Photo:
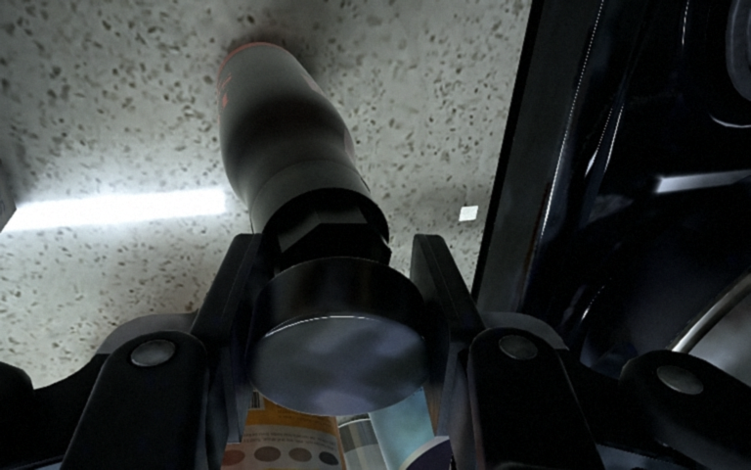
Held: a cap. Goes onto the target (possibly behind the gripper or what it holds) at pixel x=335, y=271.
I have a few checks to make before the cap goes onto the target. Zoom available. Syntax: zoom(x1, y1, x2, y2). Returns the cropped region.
zoom(160, 120, 460, 420)
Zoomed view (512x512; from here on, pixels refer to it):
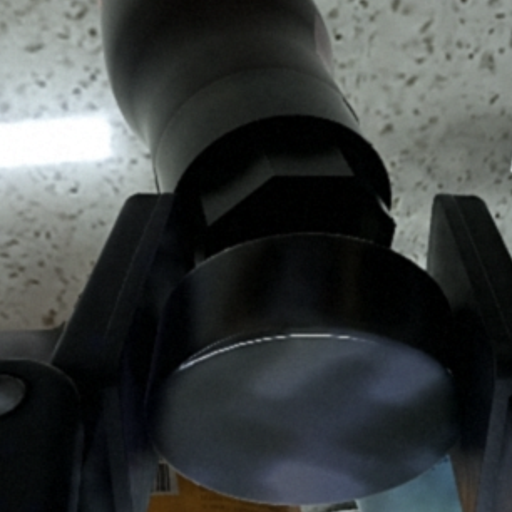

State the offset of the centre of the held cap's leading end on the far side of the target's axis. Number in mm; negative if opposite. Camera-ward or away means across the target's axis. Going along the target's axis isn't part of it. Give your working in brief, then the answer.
Leading end at (308, 332), target at (300, 258)
Gap along the axis ≈ 17.1 mm
Pushed straight on, it lands at (276, 246)
Its miss has a component of 19.7 px toward the camera
Scale that way ≈ 6.03 px/mm
Offset = 19.7 / 6.03 = 3.3 mm
=> -3.3

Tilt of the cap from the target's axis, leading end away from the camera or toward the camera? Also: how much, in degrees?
toward, 5°

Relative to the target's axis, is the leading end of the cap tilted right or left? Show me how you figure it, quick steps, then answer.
Leading end at (308, 332)
10 mm back along its center line: (308, 409)
If it were straight, that would be at (331, 397)
The difference has a component of 26.6 px left
At about 9.9 px/mm, that's 26.6 / 9.9 = 2.7 mm
Its back end leans asin(2.7 / 10) = 16° that way, so its leading end points right
=> right

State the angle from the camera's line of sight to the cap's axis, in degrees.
51°

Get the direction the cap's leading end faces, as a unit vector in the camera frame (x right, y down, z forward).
[-0.06, -0.66, 0.75]
